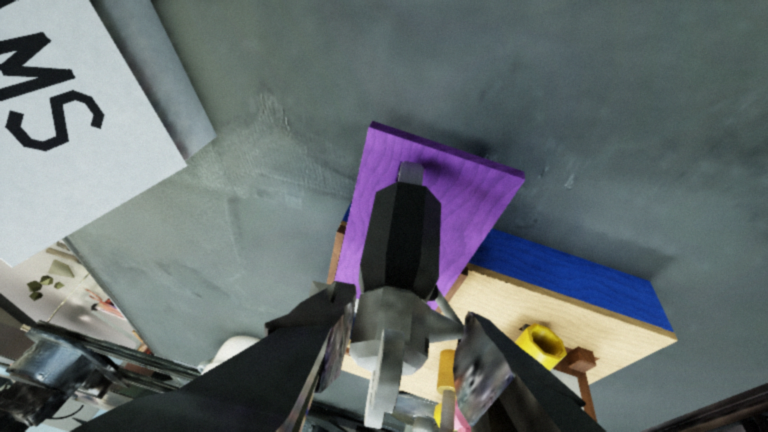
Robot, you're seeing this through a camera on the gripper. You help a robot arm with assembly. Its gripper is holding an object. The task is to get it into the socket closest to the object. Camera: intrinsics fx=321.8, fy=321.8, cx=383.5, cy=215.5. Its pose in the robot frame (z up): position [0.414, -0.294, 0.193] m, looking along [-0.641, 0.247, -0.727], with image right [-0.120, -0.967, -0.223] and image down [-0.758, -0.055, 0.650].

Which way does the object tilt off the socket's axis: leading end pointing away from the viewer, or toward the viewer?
Toward
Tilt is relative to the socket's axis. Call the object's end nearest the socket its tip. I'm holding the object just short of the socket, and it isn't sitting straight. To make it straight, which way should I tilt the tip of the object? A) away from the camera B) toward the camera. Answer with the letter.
A
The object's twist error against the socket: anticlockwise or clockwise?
The twist error is anticlockwise.
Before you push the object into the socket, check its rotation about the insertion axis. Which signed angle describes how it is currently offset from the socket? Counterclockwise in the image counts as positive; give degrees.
+6°
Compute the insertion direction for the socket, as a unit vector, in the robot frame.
[0.00, 0.00, -1.00]
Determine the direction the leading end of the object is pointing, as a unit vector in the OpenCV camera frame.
[0.14, -0.75, 0.65]
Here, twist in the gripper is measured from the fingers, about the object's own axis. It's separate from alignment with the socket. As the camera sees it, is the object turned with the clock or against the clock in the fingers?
against
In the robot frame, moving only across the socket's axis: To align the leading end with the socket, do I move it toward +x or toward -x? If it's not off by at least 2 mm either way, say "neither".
-x
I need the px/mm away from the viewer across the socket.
1.7
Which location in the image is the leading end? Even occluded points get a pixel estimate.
[411, 167]
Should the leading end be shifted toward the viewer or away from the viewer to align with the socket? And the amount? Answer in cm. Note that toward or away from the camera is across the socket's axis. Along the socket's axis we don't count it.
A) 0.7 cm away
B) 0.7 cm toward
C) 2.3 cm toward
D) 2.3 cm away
A
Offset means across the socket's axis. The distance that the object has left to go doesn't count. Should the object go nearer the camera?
No
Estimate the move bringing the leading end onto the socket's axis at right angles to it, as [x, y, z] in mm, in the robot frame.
[-7.1, 2.0, 0.0]
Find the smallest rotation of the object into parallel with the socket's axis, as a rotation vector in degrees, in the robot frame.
[-4, 8, 0]
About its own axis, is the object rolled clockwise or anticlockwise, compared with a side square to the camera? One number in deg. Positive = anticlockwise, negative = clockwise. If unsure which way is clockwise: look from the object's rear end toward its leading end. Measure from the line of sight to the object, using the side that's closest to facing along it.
-4
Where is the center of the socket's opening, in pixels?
[409, 176]
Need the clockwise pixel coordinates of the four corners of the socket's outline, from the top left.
[401, 162], [425, 170], [417, 189], [394, 181]
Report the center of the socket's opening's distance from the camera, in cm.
15.6 cm
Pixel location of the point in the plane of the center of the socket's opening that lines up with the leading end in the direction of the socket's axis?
[412, 163]
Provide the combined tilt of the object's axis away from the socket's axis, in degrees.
9
